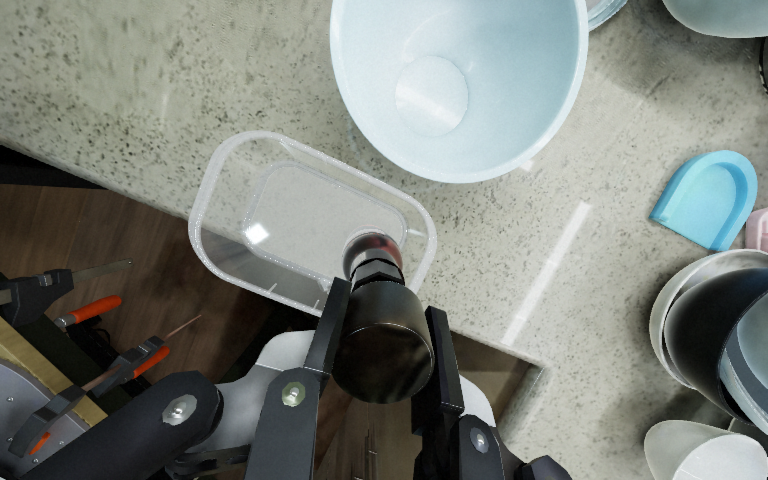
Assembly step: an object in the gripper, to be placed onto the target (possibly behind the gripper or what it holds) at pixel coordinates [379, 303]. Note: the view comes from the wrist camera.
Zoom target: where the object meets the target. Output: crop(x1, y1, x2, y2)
crop(320, 240, 470, 390)
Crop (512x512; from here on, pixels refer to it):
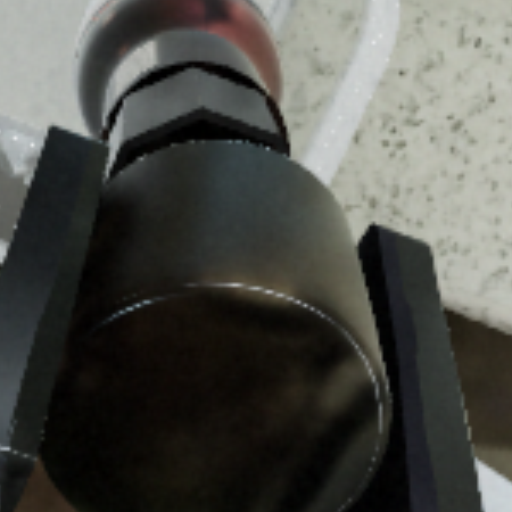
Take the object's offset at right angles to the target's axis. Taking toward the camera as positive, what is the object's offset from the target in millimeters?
-3 mm
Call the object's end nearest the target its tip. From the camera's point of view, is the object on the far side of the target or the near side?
The far side
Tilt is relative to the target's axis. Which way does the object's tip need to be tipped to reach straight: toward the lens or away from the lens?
Away from the lens, by 10°.
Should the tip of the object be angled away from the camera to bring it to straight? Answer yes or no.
yes
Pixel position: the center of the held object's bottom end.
[214, 262]
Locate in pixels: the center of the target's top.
[203, 215]
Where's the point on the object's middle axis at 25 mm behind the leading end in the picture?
[212, 432]
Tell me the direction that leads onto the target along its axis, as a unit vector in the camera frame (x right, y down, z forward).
[-0.08, -0.15, 0.99]
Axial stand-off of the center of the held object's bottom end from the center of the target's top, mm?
7 mm
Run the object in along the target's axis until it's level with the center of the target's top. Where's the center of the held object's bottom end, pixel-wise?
[210, 237]
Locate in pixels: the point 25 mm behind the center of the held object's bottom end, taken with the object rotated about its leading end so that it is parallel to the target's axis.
[236, 390]
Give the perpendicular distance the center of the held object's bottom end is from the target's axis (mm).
3 mm
